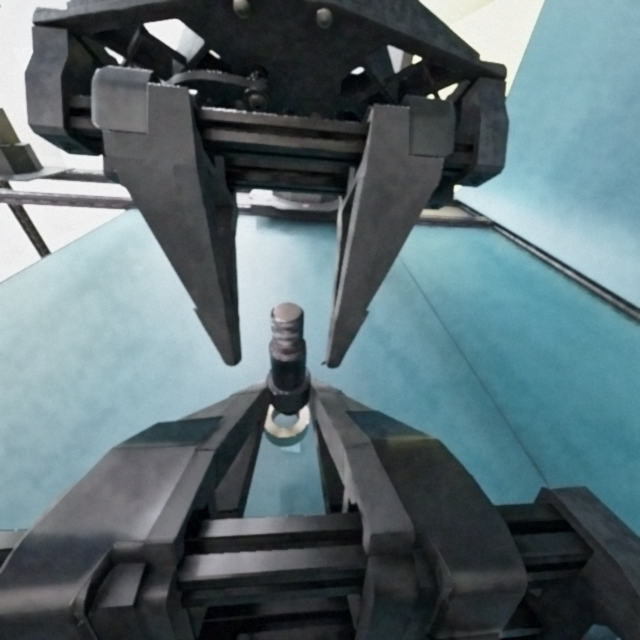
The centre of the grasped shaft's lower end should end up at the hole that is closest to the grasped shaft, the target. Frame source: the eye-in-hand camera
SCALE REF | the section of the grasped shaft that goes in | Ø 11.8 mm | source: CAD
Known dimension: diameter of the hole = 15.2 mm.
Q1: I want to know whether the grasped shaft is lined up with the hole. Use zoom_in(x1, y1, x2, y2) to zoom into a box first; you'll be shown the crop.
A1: zoom_in(240, 330, 360, 450)
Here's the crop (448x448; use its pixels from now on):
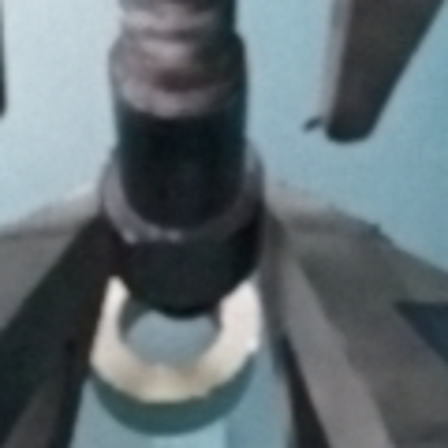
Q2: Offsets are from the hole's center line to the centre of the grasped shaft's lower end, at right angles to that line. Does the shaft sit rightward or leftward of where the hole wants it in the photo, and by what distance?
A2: Rightward, 2 mm
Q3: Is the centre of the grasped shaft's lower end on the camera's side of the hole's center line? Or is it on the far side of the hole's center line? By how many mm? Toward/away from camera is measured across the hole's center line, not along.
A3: 0 mm
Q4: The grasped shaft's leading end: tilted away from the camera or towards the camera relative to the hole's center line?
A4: Away
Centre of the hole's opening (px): [171, 316]
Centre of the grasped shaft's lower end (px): [184, 285]
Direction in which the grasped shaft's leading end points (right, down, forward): [-0.07, 0.72, 0.69]
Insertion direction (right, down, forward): [-0.07, 0.78, 0.62]
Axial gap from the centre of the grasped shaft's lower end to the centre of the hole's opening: 7 mm
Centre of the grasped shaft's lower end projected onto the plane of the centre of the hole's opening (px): [184, 315]
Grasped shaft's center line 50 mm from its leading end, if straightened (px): [182, 16]
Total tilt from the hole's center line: 5°
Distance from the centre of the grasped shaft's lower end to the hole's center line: 2 mm
